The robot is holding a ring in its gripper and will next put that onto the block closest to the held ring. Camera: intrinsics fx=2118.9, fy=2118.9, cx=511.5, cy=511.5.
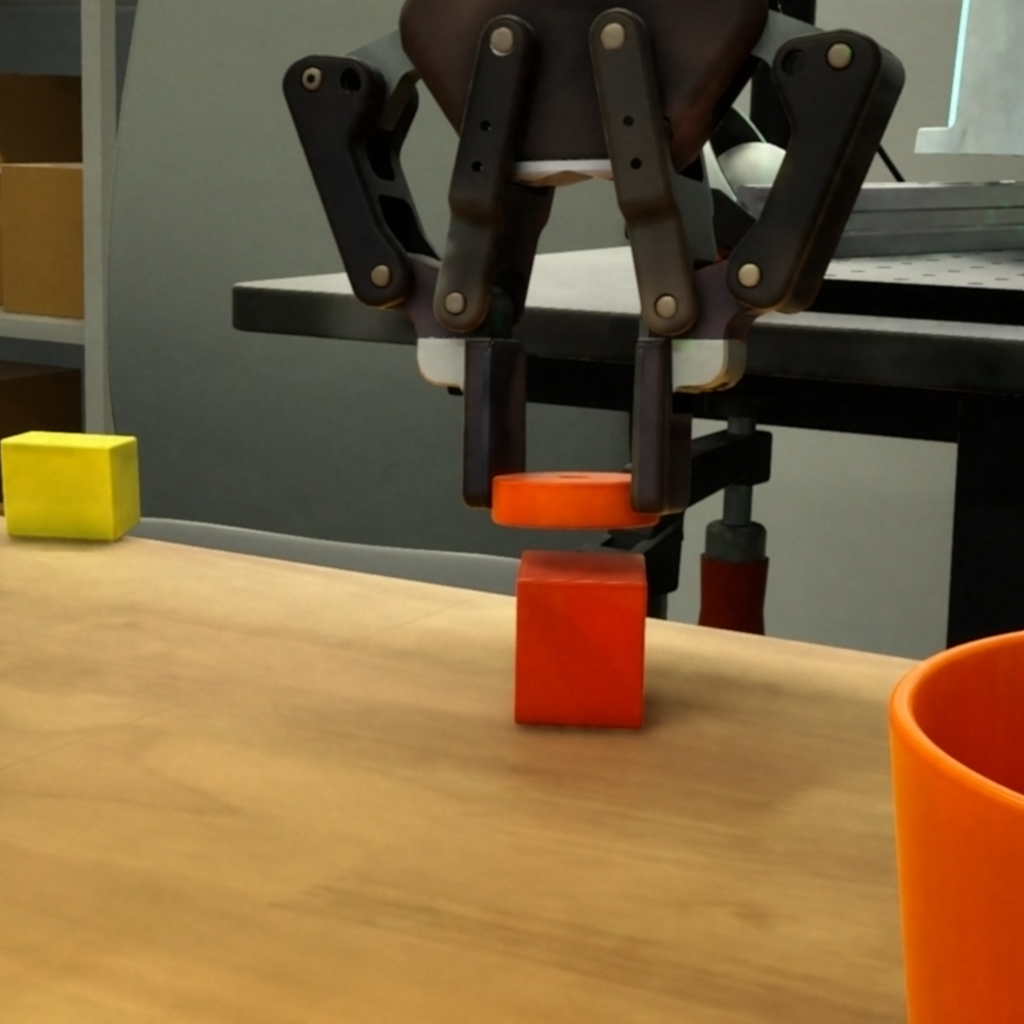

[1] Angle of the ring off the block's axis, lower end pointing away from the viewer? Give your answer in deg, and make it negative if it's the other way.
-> -6
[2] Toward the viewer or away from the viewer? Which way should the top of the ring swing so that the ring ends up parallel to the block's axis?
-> Toward
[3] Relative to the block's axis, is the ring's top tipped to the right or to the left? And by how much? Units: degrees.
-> Left, 1°
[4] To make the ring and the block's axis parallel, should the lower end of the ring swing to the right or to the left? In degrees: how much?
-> Left, 1°
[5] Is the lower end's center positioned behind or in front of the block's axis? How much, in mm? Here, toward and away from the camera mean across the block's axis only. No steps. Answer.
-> Behind, 2 mm
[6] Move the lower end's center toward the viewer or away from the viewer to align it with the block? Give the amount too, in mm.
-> Toward, 2 mm
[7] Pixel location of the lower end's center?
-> (575, 522)
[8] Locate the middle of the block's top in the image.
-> (582, 565)
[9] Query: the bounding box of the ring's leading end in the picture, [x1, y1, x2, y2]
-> [492, 515, 659, 529]
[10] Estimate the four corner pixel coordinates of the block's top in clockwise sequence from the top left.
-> (521, 547), (644, 552), (647, 583), (516, 579)
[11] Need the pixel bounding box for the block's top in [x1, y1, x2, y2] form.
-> [516, 547, 647, 583]
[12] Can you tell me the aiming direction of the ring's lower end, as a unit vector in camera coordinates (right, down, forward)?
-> [-0.01, 1.00, 0.08]
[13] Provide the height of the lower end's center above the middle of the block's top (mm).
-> 9 mm
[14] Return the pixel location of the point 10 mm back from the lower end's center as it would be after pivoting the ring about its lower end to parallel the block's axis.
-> (577, 477)
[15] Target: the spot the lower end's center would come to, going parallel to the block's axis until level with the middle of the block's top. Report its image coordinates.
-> (574, 563)
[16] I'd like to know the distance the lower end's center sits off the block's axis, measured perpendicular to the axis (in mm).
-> 2 mm
